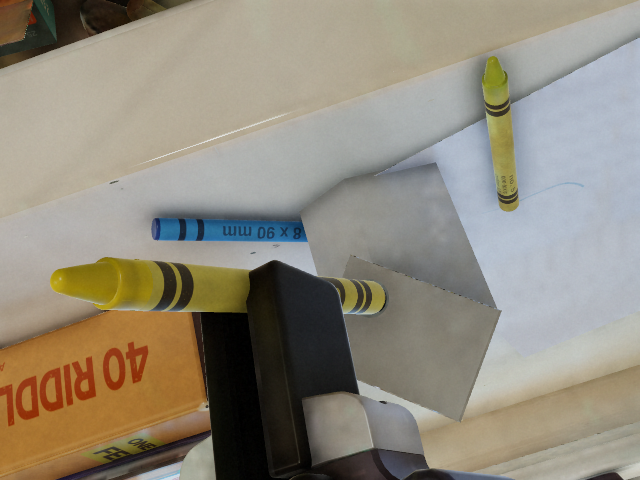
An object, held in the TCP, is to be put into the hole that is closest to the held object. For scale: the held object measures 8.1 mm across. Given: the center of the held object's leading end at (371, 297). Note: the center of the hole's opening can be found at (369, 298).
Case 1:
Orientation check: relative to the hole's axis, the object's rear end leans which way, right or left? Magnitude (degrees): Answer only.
left, 21°

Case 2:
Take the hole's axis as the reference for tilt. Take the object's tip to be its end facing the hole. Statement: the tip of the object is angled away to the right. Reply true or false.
true

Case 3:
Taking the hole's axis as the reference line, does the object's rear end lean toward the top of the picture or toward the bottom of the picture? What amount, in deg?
up, 1°

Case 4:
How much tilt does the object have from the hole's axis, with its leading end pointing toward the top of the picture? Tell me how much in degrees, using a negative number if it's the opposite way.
-1

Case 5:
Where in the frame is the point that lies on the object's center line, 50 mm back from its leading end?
(241, 290)

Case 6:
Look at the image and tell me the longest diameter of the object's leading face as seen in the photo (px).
33 px

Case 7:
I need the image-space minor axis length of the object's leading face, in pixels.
29 px

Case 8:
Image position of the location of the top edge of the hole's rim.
(369, 281)

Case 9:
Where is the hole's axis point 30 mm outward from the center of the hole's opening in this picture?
(351, 297)

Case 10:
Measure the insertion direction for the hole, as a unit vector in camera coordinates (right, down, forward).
[0.21, 0.09, 0.97]

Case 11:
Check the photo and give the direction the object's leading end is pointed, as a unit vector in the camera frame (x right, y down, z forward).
[0.55, 0.09, 0.83]

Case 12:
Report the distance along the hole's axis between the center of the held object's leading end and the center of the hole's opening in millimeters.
Hard to tell from nearly end-on: probably 4 to 25 mm. A look from the side would settle it.

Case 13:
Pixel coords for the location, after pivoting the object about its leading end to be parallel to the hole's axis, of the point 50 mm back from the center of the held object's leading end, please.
(330, 295)

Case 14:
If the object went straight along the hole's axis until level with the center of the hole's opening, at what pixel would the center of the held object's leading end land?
(383, 298)
